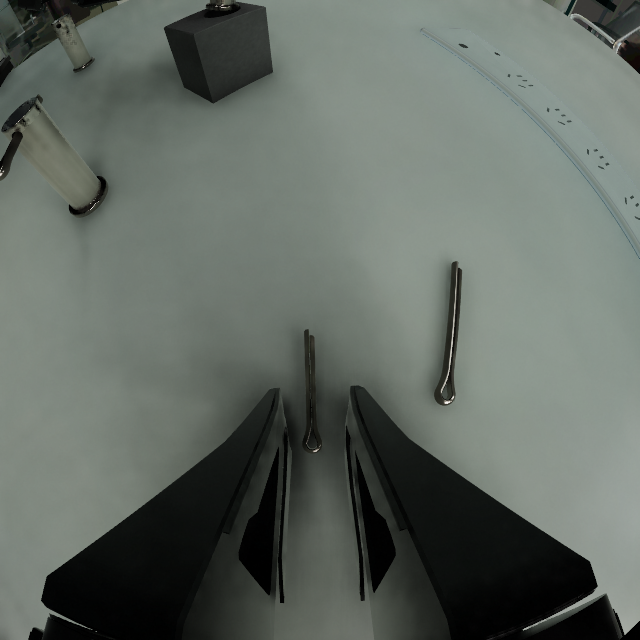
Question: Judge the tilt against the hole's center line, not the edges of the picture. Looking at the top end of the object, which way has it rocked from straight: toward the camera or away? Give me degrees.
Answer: Away from the camera, 3.8°
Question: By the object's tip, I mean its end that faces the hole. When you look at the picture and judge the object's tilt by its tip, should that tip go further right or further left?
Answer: The tip should go further right.
